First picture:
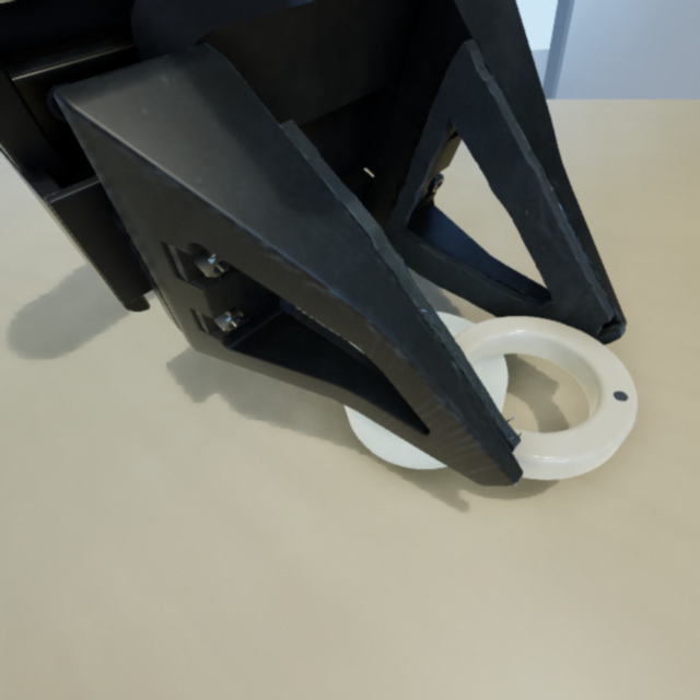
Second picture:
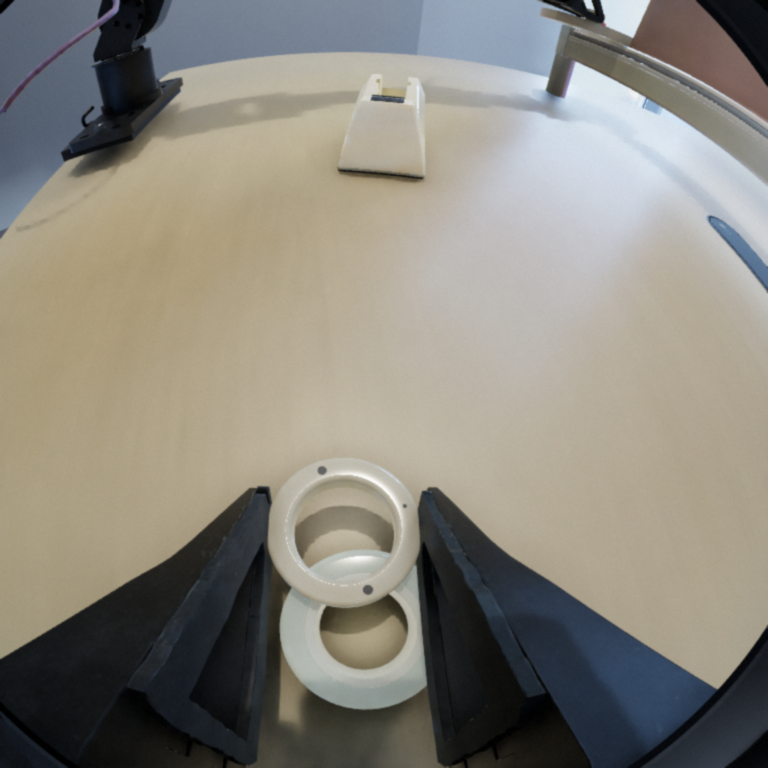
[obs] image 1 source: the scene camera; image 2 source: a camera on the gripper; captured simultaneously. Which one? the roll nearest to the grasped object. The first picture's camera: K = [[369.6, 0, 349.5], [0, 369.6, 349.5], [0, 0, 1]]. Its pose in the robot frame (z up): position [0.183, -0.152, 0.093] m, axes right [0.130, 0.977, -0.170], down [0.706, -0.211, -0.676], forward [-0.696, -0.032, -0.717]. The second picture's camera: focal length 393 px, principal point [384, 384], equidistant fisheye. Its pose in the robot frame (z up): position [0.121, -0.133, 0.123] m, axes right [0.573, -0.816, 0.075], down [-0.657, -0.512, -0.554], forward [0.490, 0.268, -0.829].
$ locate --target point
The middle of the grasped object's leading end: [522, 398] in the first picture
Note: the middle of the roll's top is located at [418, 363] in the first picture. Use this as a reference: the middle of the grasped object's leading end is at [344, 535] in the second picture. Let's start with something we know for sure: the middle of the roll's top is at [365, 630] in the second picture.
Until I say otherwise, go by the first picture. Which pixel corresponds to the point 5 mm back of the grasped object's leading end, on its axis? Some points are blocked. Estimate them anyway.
[526, 385]
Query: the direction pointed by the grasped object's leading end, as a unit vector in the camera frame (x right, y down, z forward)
[0.16, 0.67, 0.72]
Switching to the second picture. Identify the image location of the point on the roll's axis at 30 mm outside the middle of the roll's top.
[371, 636]
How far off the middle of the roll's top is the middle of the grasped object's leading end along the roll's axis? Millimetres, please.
0.7 mm
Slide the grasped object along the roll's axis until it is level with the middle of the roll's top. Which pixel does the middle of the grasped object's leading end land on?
[344, 535]
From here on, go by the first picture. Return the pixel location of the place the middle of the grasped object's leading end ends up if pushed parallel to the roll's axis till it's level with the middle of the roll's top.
[521, 400]
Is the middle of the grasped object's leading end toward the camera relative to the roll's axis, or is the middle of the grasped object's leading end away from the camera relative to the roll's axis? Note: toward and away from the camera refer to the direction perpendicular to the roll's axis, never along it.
Toward
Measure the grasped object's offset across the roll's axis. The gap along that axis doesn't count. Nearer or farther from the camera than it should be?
nearer
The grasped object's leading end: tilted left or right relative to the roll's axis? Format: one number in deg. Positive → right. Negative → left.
-1
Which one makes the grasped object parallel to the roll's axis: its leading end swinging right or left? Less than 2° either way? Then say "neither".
neither
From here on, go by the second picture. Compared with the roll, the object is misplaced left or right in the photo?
Left
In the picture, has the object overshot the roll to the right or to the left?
It has overshot to the left.
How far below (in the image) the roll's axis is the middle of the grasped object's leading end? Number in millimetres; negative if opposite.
-25.2
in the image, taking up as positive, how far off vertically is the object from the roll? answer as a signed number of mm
+25.2 mm
